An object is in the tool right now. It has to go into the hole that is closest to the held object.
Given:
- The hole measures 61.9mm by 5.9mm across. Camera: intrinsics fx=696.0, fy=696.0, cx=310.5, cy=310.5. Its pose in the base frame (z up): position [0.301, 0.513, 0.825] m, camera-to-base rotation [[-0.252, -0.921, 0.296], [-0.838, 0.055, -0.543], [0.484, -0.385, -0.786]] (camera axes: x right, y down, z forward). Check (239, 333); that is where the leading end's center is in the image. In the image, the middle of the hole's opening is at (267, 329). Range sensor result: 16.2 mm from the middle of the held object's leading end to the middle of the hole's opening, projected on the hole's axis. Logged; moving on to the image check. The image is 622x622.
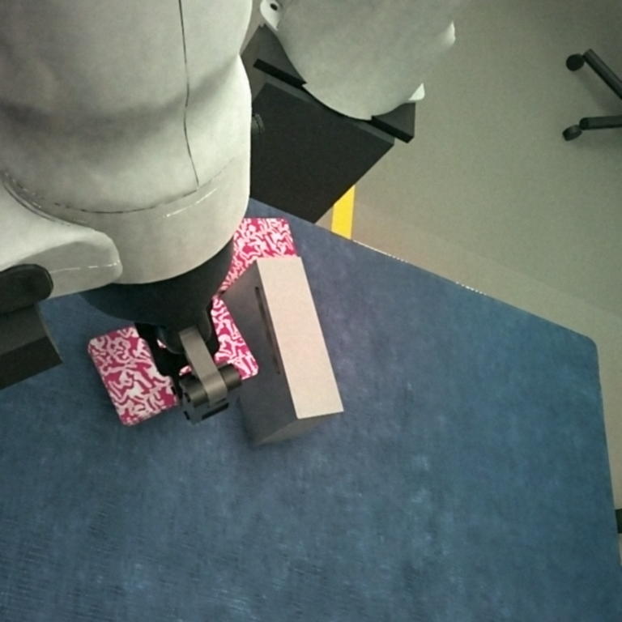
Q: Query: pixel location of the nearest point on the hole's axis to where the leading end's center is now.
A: (244, 331)

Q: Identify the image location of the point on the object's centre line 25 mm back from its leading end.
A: (203, 346)

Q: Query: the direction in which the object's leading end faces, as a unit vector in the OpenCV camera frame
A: [0.84, -0.33, 0.42]

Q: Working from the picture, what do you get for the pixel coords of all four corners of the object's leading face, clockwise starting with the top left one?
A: (220, 296), (259, 367), (258, 370), (219, 300)

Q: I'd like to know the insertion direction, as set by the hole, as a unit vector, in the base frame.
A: [0.00, -1.00, 0.00]

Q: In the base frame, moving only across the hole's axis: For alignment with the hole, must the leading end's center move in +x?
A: no

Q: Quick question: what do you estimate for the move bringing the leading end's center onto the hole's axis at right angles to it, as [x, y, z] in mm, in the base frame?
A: [-1.8, 0.0, 7.5]

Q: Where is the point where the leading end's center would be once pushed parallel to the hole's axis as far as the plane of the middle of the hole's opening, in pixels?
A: (261, 331)

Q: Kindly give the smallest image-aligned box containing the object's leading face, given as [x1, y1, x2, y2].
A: [219, 296, 259, 370]

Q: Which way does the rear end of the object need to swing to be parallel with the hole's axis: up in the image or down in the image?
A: up

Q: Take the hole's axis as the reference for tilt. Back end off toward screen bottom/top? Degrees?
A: Toward screen bottom, 15°

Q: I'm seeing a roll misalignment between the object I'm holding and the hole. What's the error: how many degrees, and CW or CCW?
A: 11° CCW

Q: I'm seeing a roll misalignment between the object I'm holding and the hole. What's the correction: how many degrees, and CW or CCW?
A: 11° CW

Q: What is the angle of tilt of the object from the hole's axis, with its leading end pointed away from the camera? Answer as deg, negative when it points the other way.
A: -7

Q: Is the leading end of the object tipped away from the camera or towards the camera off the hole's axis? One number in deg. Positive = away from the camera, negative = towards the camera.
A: -7

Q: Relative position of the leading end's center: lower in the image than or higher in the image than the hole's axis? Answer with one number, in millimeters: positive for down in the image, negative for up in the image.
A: 0.7

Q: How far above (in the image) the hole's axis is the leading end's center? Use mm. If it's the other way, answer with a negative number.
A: -0.7

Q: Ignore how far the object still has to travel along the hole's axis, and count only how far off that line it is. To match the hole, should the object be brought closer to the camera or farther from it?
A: Closer

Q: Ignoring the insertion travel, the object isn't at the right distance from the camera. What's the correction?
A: Bring it closer to the camera.
